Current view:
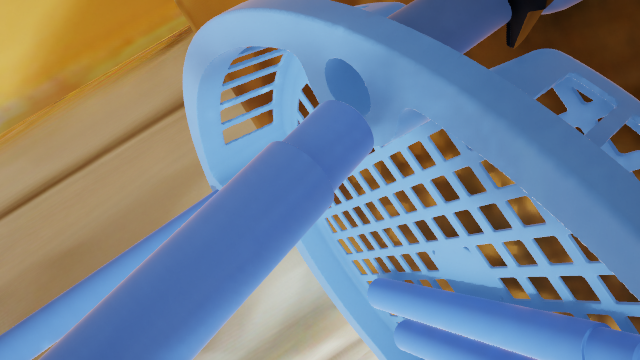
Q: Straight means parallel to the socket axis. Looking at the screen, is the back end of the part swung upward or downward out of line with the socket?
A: downward
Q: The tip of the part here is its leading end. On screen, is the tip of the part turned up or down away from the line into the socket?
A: up
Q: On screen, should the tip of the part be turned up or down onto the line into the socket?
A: down
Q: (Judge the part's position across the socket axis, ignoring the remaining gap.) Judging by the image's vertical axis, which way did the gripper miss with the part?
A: Down
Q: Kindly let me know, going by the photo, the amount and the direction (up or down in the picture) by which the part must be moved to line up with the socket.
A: Up, 8.5 mm
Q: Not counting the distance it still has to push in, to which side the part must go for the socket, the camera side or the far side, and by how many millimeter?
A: To the far side, 8.3 mm.
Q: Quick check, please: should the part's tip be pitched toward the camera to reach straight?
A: Yes
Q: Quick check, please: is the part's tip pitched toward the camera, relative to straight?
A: No
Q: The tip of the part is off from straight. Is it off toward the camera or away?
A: away
